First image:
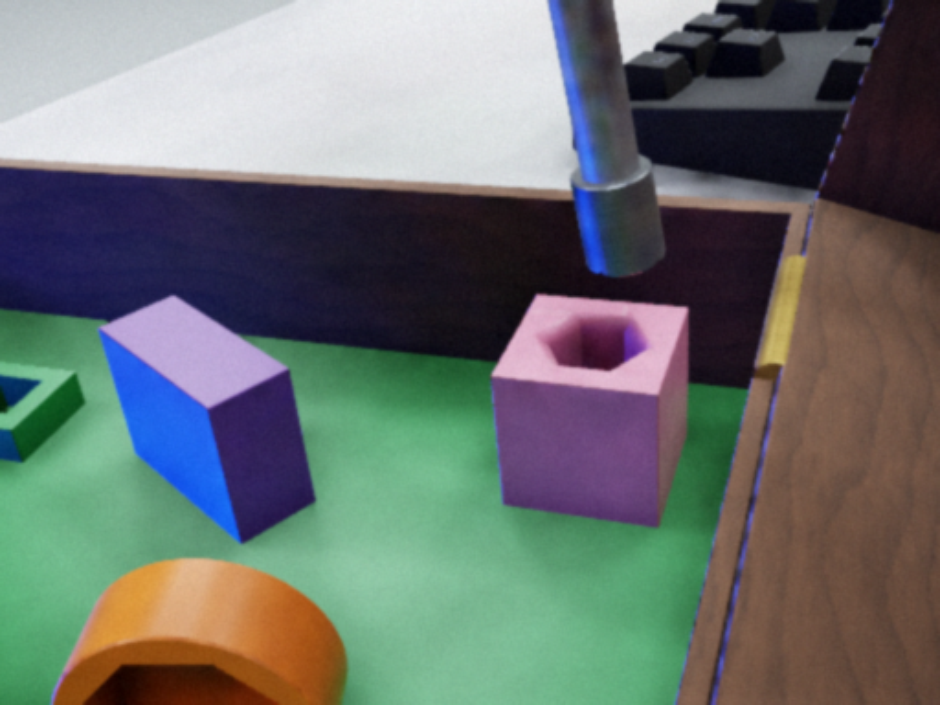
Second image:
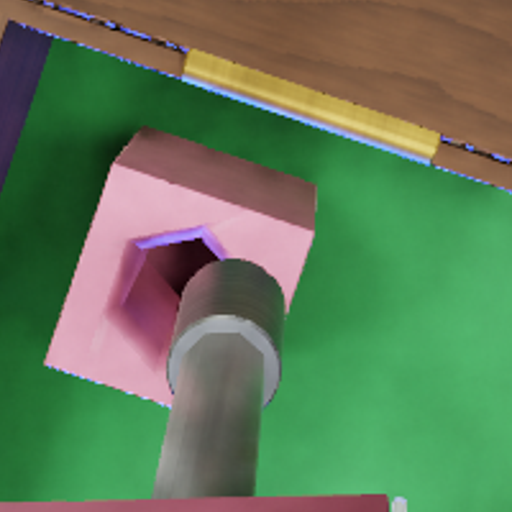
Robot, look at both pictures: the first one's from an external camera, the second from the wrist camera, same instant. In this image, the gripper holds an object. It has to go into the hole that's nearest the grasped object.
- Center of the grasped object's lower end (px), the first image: (626, 258)
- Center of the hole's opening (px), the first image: (592, 340)
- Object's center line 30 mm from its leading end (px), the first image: (590, 58)
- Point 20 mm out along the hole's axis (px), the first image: (588, 226)
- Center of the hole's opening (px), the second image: (179, 298)
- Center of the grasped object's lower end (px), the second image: (233, 307)
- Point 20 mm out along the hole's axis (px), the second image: (158, 356)
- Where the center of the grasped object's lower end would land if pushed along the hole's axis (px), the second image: (244, 260)
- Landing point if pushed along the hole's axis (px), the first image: (628, 364)
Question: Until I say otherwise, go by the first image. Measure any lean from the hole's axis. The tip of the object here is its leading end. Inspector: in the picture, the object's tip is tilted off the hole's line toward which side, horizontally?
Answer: Right
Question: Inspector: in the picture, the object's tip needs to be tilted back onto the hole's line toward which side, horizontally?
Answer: Left
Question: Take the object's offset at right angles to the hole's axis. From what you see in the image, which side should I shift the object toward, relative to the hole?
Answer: The left
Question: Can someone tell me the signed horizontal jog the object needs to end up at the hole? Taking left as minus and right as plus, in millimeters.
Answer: -5 mm
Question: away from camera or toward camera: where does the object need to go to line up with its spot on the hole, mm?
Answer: away from camera, 7 mm
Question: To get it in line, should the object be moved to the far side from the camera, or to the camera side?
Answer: To the far side from the camera, 7 mm.
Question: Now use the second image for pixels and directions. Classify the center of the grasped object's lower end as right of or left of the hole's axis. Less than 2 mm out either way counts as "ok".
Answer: Right
